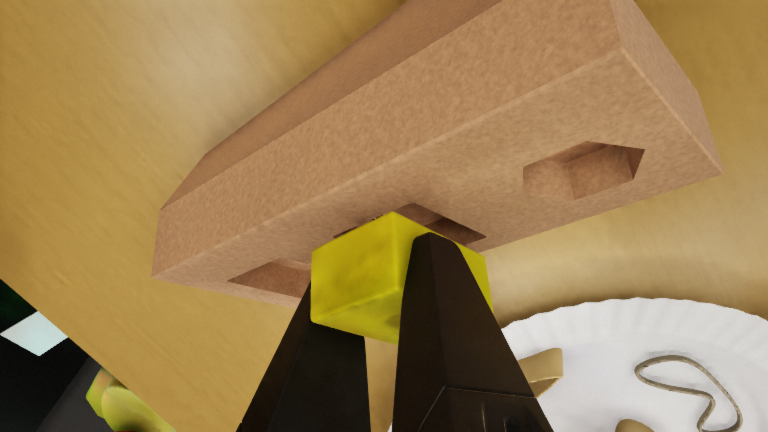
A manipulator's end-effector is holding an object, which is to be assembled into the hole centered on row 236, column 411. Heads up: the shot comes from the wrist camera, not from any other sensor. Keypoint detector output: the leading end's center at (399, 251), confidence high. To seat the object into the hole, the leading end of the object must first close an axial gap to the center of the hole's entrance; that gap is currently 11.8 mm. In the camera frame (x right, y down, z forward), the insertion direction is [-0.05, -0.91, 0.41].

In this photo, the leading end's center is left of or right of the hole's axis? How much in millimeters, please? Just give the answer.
3.3 mm left

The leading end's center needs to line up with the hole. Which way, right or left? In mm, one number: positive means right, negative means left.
3.3

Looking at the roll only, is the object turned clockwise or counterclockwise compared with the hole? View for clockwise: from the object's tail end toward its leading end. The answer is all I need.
Counterclockwise

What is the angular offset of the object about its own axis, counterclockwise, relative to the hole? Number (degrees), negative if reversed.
3

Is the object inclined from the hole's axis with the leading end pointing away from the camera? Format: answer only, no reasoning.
Yes

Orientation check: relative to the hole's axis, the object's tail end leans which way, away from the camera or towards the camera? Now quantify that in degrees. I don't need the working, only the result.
4 degrees towards

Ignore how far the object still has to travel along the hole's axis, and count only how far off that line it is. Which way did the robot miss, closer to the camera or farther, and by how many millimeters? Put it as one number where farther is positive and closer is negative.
-20.6 mm

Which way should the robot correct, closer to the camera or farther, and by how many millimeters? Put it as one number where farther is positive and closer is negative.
+20.6 mm

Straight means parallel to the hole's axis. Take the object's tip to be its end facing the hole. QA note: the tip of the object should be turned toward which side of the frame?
Left

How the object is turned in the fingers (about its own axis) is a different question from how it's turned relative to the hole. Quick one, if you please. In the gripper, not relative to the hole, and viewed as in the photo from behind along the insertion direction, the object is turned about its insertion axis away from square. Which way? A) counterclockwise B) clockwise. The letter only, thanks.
A

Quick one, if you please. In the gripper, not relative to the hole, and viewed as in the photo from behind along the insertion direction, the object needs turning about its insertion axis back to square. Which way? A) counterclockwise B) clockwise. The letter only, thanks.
B
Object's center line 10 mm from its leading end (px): (399, 291)
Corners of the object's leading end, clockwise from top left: (308, 248), (392, 207), (487, 254), (403, 284)
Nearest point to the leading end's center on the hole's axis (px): (414, 277)
